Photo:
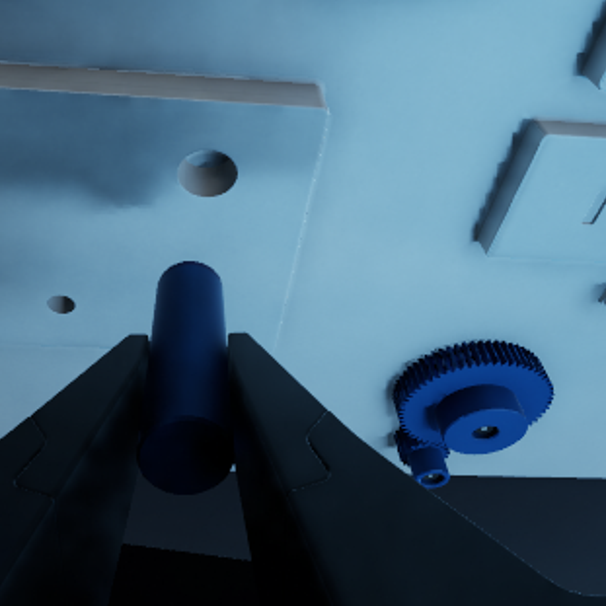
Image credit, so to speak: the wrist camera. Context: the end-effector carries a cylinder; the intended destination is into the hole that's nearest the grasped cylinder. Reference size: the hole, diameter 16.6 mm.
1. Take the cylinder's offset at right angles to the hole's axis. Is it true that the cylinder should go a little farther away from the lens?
No
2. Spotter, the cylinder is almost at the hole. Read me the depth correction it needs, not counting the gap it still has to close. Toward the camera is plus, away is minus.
+6.5 mm
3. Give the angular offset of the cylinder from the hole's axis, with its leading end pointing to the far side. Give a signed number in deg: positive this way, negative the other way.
+17.8
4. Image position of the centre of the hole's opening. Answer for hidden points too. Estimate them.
(207, 174)
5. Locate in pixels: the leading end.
(189, 289)
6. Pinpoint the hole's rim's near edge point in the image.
(207, 150)
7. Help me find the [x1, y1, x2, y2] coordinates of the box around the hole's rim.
[177, 150, 237, 197]
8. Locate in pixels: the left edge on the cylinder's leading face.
(156, 289)
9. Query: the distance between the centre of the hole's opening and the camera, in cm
16.8 cm
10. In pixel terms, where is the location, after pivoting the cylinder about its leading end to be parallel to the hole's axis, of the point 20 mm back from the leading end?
(188, 364)
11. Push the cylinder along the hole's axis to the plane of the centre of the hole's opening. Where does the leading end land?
(191, 192)
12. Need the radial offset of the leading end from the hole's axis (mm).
7.9 mm
